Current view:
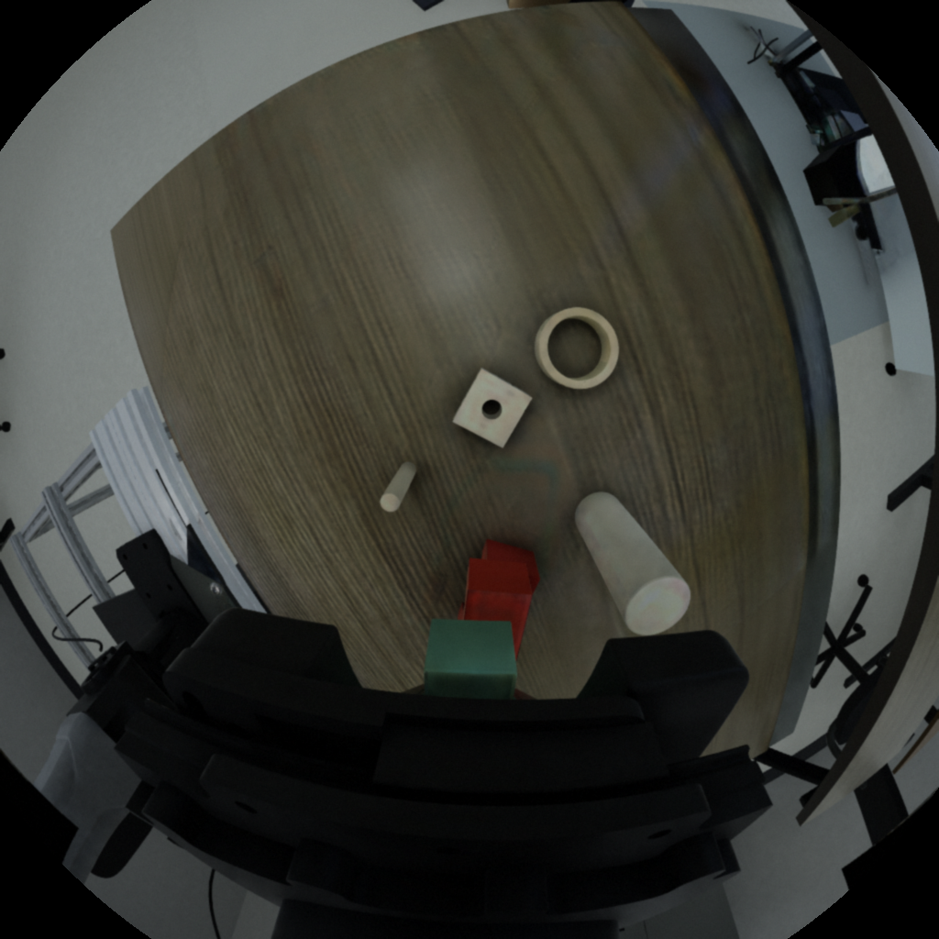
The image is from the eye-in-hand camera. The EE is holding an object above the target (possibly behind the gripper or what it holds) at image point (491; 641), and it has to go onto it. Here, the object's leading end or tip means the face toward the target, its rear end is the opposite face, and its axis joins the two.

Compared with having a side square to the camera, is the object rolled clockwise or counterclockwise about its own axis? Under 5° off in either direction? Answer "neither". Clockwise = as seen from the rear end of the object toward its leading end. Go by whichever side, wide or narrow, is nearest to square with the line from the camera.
neither
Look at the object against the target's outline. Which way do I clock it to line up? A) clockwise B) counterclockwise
A
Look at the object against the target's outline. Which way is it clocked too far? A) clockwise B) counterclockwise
B
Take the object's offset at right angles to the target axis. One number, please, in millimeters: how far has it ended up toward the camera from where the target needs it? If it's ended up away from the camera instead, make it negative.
+8.2 mm
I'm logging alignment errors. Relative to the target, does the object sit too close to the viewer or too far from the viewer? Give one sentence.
It sits too close to the viewer.
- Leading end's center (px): [468, 673]
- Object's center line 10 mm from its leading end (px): [468, 691]
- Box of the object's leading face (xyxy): [431, 617, 511, 716]
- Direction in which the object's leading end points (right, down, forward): [0.01, -0.29, 0.96]
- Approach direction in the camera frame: [0.02, -0.30, 0.95]
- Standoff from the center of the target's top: 0.0298 m
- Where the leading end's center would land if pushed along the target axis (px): [470, 628]
